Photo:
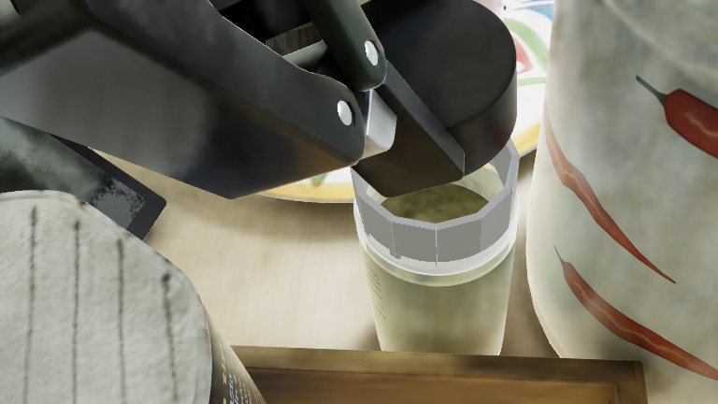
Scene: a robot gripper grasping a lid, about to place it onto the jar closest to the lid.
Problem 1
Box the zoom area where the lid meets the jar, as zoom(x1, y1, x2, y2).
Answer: zoom(300, 0, 600, 300)
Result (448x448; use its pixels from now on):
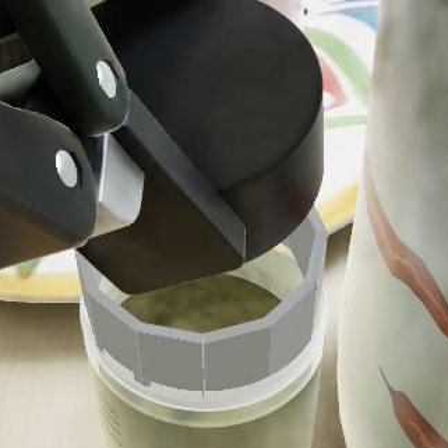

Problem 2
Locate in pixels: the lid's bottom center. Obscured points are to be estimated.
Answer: [179, 164]

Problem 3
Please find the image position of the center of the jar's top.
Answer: [199, 236]

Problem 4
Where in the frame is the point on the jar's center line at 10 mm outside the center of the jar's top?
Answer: [197, 199]

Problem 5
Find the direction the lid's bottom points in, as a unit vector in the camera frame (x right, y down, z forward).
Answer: [0.16, 0.56, 0.81]

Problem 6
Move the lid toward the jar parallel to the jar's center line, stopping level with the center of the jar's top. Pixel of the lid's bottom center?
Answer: [180, 190]

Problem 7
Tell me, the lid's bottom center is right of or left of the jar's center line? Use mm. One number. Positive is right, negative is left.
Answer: -2.8

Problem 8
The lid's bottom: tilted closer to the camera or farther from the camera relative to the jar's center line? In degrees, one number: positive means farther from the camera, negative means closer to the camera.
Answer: 1

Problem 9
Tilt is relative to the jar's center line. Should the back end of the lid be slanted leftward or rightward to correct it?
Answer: It should be slanted rightward.

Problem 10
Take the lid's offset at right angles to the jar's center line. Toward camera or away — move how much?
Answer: 11.0 mm toward the camera.

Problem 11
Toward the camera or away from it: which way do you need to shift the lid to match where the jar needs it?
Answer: Toward
